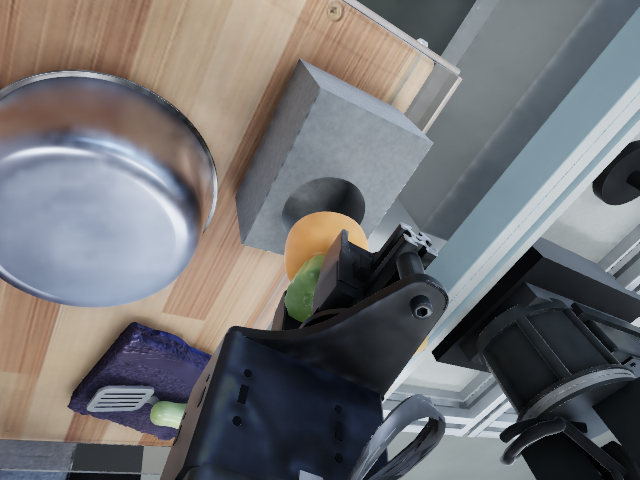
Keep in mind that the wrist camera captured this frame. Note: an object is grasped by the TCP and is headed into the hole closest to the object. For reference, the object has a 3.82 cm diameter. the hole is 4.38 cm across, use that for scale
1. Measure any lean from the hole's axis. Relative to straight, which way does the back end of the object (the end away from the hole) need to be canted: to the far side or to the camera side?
Far side
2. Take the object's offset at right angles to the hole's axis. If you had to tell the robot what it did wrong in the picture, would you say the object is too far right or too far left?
I'd say it's too far left.
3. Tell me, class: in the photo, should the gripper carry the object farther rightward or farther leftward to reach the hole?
It should carry it farther rightward.
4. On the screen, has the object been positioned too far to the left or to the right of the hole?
It has been positioned too far to the left.
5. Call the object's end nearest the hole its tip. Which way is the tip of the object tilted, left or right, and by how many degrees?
Right, 11 degrees
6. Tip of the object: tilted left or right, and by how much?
Right by 11°
